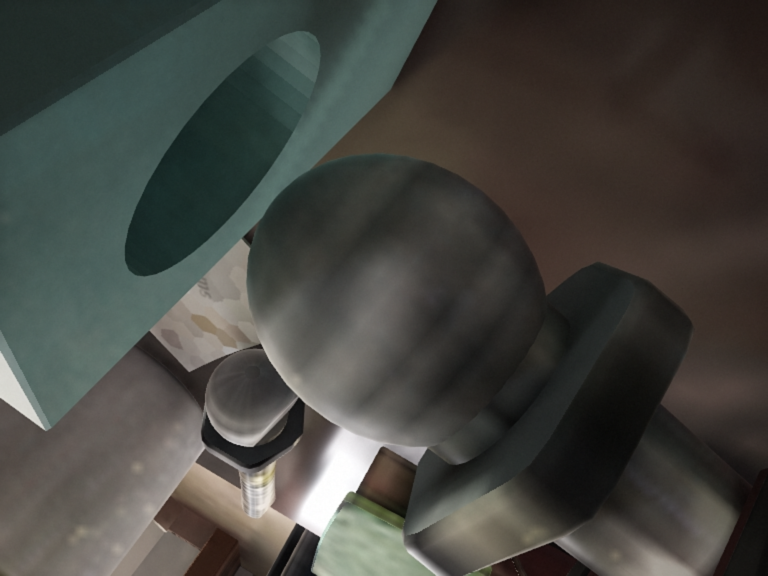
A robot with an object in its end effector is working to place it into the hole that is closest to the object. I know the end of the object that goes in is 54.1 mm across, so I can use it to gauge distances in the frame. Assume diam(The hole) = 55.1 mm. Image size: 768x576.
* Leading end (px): (277,201)
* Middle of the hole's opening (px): (231,161)
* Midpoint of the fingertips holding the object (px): (727,536)
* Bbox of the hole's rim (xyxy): [124, 30, 319, 276]
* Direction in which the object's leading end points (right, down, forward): [-0.77, -0.64, -0.03]
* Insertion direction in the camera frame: [-0.79, -0.61, -0.04]
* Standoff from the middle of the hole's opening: 10.5 mm
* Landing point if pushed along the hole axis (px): (235,169)
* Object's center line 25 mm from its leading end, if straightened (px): (376,277)
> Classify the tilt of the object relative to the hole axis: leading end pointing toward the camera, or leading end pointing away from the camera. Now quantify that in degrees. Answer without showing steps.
0.6 degrees away
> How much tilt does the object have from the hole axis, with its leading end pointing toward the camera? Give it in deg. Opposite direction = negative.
-0.6
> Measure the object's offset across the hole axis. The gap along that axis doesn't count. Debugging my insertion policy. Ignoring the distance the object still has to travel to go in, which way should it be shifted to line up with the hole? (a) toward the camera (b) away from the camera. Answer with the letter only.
a
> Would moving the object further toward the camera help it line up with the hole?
Yes
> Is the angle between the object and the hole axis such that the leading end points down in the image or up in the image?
Up
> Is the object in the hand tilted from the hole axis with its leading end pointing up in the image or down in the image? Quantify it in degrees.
2.0 degrees up
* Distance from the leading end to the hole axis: 5.5 mm
